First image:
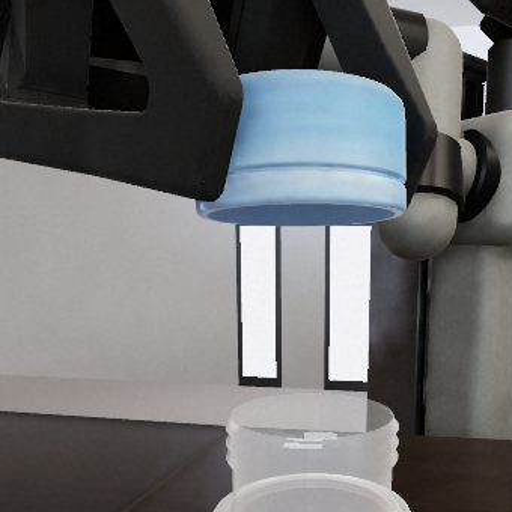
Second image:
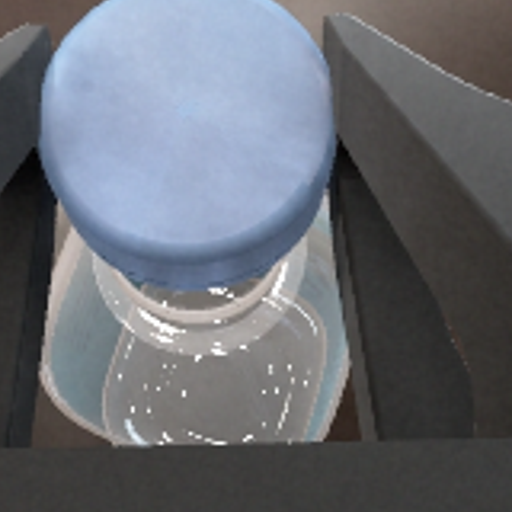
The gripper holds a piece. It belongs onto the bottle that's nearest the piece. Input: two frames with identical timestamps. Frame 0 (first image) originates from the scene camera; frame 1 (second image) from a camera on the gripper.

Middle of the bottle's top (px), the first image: [312, 416]
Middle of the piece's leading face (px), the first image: [302, 216]
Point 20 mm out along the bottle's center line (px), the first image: [313, 288]
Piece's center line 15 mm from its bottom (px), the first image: [299, 110]
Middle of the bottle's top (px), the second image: [194, 214]
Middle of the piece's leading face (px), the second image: [192, 154]
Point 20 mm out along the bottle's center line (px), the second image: [188, 168]
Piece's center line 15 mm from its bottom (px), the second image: [186, 111]
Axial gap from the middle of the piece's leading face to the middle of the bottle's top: 30.5 mm
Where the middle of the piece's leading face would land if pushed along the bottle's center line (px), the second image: [200, 227]
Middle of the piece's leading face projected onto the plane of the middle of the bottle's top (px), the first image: [302, 414]
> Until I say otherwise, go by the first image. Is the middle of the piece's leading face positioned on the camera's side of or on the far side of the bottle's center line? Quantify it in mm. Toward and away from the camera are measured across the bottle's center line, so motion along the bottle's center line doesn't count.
Far side, 1.1 mm
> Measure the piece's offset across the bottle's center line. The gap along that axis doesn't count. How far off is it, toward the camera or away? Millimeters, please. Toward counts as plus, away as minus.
-1.1 mm
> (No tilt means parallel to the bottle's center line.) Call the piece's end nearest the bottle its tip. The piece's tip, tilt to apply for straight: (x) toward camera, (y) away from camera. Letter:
y
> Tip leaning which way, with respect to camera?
Toward the camera.
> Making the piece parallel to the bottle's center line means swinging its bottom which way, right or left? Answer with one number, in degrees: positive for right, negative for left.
-1.5
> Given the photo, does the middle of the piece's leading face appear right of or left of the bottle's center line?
Left
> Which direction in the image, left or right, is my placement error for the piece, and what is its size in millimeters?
Left, 1.7 mm
